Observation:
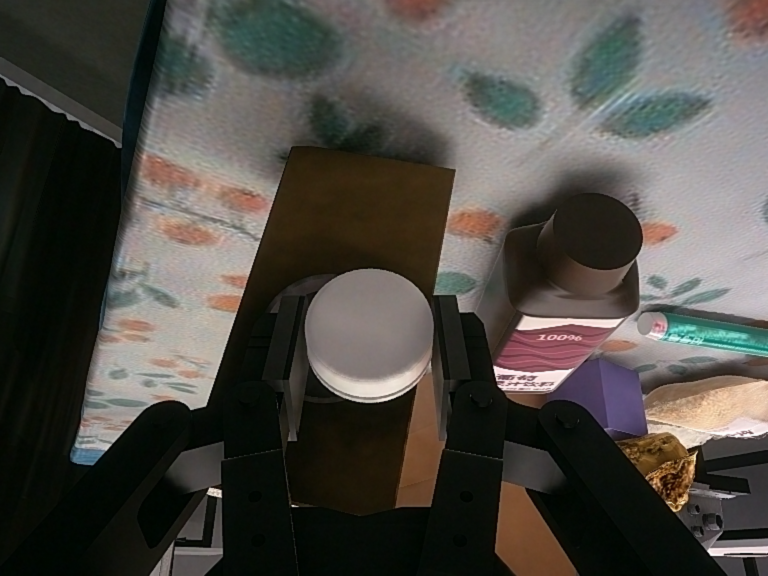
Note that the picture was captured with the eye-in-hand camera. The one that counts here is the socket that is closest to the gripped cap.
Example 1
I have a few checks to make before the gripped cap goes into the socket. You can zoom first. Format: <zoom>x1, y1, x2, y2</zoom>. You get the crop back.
<zoom>220, 200, 560, 540</zoom>
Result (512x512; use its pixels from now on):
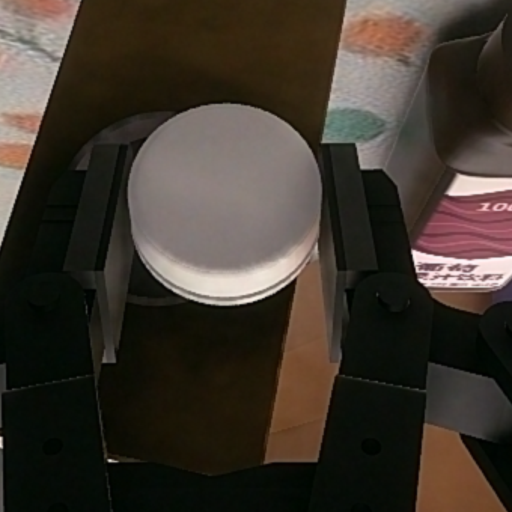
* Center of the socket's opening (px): x=160, y=203
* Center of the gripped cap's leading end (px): x=226, y=215
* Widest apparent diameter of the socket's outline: 193 px
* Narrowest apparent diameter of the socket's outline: 178 px
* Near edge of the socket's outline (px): x=172, y=296
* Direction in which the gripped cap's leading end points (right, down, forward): [0.00, 0.50, 0.86]
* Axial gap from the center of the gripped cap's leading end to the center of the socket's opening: 7.0 mm
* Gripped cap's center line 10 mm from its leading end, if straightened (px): x=225, y=197
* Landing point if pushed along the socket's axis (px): x=226, y=227
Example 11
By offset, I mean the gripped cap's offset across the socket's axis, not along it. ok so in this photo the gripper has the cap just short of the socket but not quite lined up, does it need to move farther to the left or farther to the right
farther to the left
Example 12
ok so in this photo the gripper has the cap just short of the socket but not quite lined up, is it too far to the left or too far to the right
too far to the right
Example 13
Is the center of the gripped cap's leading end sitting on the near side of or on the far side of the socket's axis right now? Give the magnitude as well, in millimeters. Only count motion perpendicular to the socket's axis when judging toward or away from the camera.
Near side, 7.1 mm
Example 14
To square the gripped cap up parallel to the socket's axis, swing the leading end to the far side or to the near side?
Far side
